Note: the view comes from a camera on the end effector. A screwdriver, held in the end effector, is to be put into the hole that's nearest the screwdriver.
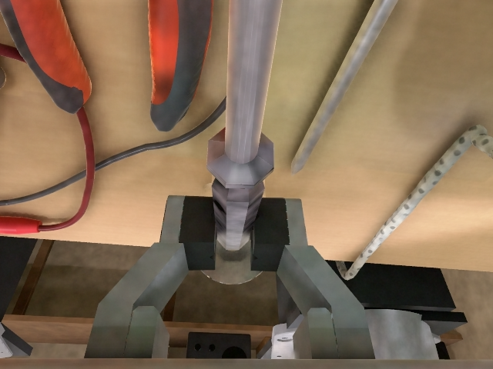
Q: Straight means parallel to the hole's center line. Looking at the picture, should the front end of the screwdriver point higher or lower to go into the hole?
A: higher
